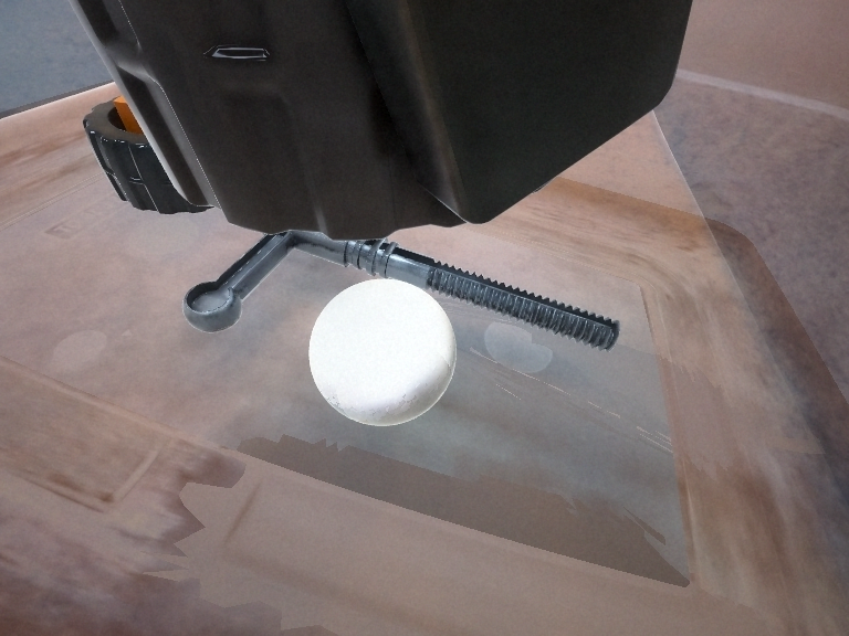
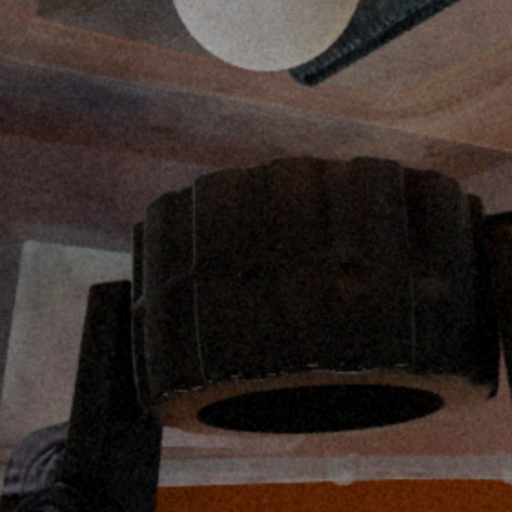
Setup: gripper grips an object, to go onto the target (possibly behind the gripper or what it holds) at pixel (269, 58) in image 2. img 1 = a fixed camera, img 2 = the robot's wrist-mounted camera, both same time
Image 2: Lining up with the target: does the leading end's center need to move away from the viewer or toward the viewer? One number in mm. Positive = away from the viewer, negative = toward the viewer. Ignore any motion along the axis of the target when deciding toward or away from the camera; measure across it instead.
0
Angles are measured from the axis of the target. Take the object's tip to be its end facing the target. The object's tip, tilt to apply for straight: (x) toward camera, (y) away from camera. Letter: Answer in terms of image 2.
x
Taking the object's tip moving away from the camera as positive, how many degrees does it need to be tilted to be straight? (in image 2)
-6°
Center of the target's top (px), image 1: (384, 300)
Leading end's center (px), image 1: (377, 128)
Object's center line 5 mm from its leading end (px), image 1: (373, 94)
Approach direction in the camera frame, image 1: [-0.08, 0.68, 0.73]
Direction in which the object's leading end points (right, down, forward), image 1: [0.03, 0.66, 0.75]
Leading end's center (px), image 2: (309, 233)
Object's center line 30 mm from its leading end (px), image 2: (319, 402)
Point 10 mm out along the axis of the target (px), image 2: (272, 109)
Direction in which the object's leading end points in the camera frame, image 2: [-0.05, -0.94, 0.33]
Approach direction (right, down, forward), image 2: [-0.05, -0.97, 0.22]
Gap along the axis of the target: 34 mm
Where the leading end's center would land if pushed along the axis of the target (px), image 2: (300, 57)
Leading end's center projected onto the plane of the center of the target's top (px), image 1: (379, 283)
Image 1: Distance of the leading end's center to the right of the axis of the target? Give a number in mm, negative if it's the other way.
-1
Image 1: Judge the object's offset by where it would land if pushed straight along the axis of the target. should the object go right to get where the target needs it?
yes
